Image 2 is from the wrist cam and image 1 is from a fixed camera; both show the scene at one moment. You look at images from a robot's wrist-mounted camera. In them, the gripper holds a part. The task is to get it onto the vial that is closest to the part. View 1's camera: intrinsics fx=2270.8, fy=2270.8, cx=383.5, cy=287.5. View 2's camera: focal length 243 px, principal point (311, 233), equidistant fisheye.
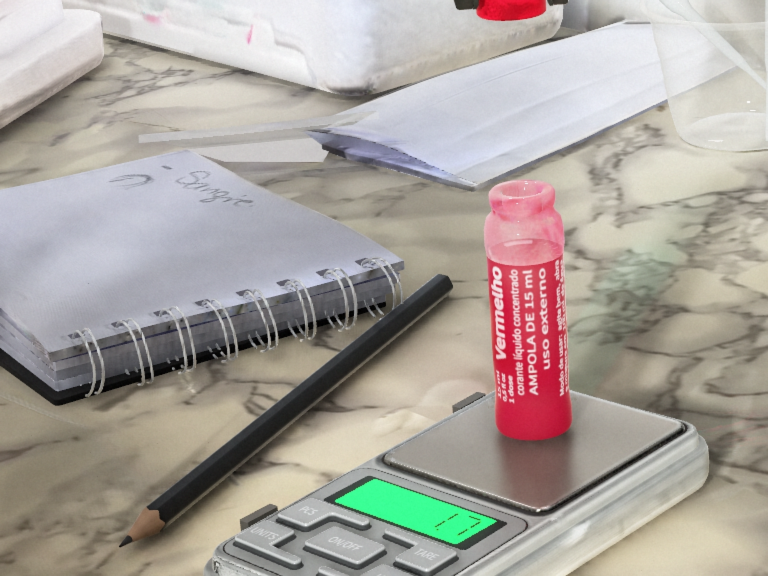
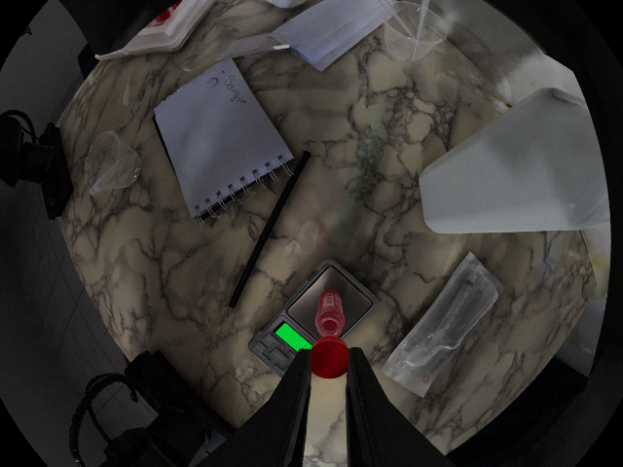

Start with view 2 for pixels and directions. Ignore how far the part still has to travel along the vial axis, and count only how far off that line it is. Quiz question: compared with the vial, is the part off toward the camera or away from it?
Toward it
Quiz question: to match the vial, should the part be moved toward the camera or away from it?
Away from it
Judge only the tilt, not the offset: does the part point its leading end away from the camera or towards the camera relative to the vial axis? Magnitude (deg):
1 degree away
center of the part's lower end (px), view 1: (511, 12)
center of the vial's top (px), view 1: (521, 189)
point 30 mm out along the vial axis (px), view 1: (515, 65)
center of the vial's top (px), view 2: (329, 327)
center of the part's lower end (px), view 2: (329, 351)
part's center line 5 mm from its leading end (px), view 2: (329, 356)
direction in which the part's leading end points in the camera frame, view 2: [0.08, 0.02, 1.00]
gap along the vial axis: 41.2 mm
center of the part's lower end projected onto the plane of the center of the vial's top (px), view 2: (329, 319)
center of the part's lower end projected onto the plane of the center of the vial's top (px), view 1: (520, 182)
